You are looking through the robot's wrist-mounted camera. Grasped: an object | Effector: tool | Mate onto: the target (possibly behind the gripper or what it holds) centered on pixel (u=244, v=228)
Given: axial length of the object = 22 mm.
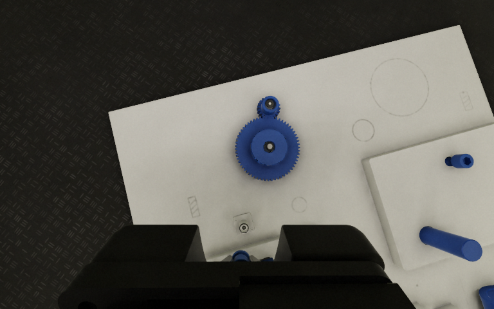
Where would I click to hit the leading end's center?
[240, 259]
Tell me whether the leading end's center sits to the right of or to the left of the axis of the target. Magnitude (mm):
Left, 3.5 mm
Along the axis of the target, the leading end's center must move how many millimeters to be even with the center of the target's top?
Unclear from this far: roughly 13 to 33 mm. A closer look would help.
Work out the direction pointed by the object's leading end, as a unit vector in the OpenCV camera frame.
[-0.03, 0.10, 0.99]
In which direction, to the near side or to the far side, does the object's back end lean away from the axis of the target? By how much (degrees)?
Unclear from this view: probably between 30 degrees to the near side and 20 degrees to the far side. I'd look again from closer, or from another side.
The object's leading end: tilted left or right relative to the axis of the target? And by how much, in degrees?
Hard to tell from this view: probably between 21 degrees left and 29 degrees right. A closer look or another angle would help.
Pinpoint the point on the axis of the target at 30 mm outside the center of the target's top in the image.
[244, 239]
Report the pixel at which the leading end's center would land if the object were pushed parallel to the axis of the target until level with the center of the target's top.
[240, 248]
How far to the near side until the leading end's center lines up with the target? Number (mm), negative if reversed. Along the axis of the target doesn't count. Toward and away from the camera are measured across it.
17.3
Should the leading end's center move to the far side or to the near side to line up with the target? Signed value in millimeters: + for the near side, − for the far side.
17.3
